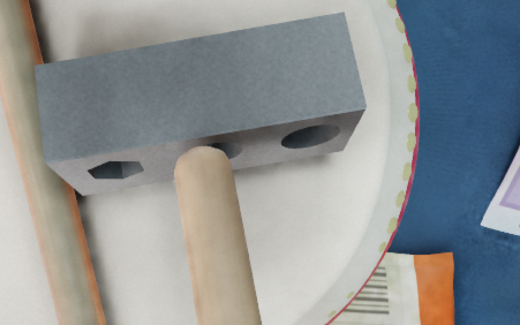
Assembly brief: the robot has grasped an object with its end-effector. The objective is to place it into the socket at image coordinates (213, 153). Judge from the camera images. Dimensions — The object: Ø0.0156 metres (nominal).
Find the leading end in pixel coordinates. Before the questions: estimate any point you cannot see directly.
(200, 152)
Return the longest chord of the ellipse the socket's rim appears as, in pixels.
60 px
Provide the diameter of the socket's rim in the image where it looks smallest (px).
20 px
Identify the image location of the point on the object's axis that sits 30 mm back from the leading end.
(218, 258)
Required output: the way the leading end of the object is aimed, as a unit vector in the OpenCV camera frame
[-0.17, -0.94, 0.29]
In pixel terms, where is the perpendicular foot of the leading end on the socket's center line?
(215, 164)
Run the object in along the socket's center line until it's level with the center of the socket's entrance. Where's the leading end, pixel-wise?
(198, 141)
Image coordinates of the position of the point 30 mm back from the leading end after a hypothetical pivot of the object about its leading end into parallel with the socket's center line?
(218, 260)
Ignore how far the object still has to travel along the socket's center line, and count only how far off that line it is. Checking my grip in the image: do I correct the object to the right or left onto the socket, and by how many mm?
Right, 3.7 mm
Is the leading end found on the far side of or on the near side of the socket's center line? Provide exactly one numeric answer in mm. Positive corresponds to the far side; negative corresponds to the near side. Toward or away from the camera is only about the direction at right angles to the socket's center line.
-11.8
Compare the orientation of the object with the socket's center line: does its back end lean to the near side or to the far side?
Near side
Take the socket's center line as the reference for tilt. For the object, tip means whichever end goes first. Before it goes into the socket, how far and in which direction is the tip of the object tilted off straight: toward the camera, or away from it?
5° away from the camera
